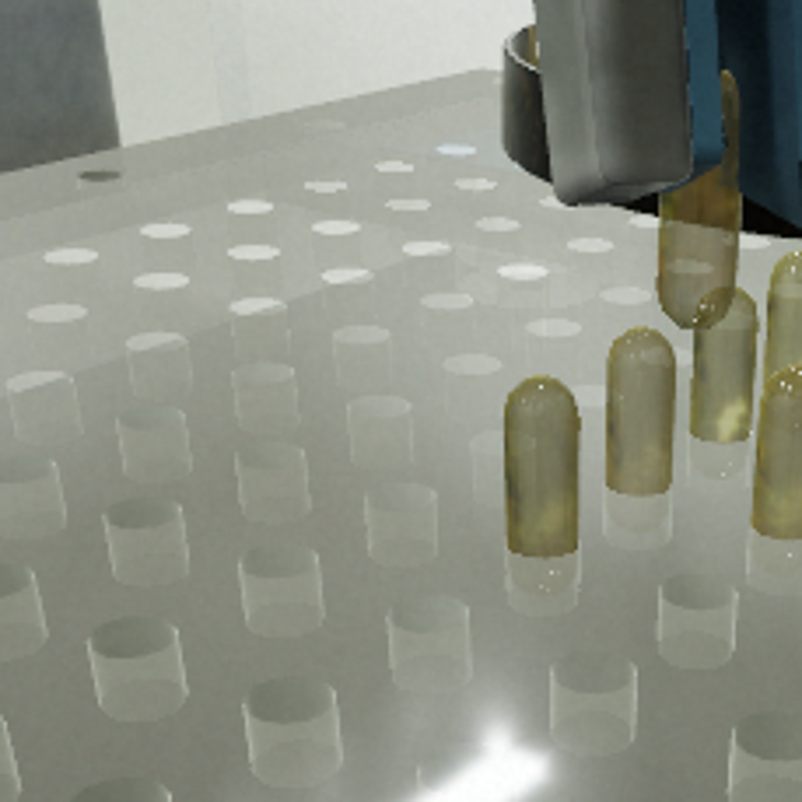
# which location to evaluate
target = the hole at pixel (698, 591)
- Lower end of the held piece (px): [693, 328]
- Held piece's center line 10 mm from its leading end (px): [701, 200]
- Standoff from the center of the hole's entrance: 18.8 mm
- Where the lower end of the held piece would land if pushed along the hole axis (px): [683, 544]
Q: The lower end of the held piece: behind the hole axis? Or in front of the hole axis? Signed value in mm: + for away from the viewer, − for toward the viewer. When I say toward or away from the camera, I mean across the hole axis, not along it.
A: 8.5
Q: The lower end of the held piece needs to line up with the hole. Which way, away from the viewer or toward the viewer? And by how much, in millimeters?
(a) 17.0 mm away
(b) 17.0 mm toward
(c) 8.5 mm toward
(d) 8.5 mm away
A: c
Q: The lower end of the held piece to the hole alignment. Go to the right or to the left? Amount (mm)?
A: Right, 1.5 mm
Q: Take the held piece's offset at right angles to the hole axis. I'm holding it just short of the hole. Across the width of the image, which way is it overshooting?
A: To the left.
